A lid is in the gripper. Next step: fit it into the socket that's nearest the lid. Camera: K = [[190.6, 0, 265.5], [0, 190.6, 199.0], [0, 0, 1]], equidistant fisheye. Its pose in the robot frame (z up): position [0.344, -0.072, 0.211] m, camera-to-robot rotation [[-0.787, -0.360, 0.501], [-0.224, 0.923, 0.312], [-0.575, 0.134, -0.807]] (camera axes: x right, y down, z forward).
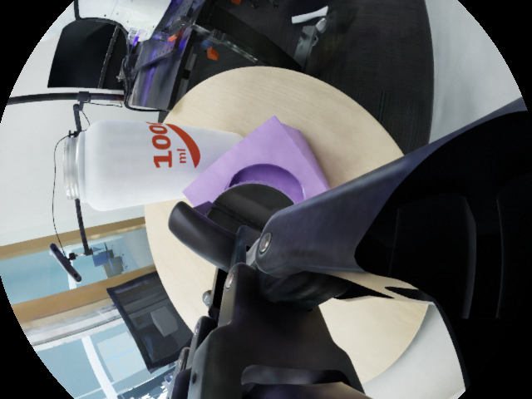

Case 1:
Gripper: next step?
Swing the lid's rear end 6° further from the camera, pivoting on its leading end. Move the lid 3.9 mm to the right and 10.5 mm nearer to the camera. Then guide it straight in.
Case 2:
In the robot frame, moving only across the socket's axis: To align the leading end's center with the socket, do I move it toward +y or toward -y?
-y
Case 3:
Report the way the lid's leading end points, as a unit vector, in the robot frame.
[0.57, 0.11, -0.82]
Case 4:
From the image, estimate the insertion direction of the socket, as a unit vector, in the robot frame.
[0.55, 0.00, -0.84]
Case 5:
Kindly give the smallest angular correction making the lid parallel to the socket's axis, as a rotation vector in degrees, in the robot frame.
[-5, 2, -3]
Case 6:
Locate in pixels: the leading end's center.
[254, 224]
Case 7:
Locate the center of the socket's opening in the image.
[263, 206]
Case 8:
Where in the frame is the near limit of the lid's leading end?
[263, 180]
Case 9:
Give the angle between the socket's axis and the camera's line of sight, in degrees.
21
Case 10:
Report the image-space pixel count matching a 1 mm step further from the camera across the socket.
1.2
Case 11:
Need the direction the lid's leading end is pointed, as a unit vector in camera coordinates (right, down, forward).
[0.00, -0.21, 0.98]
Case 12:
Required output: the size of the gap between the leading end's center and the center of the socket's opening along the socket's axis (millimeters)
13.6
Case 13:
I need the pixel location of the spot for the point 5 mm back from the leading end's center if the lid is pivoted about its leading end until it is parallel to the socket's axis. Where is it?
[254, 227]
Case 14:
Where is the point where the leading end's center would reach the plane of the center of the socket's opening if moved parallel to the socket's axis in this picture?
[256, 217]
